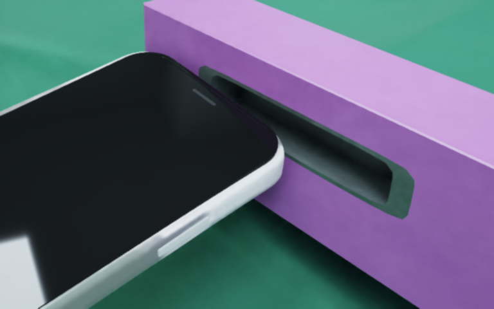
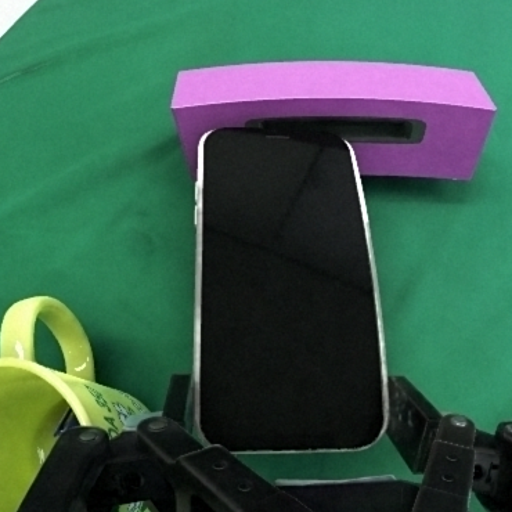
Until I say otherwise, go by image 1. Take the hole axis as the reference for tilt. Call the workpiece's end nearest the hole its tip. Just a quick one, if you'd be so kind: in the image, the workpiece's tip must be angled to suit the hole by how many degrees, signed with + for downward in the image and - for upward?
+7°

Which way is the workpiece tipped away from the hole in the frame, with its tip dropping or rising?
rising

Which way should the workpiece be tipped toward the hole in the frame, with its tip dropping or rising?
dropping

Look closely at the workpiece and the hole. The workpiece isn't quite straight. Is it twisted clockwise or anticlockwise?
clockwise

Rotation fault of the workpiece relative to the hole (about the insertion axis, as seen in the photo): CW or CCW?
CW

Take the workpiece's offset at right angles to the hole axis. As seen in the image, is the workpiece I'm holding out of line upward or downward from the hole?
upward

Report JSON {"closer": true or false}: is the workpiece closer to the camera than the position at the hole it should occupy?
{"closer": false}

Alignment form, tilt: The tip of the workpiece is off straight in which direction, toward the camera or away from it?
The tip is off straight by 4° toward the camera.
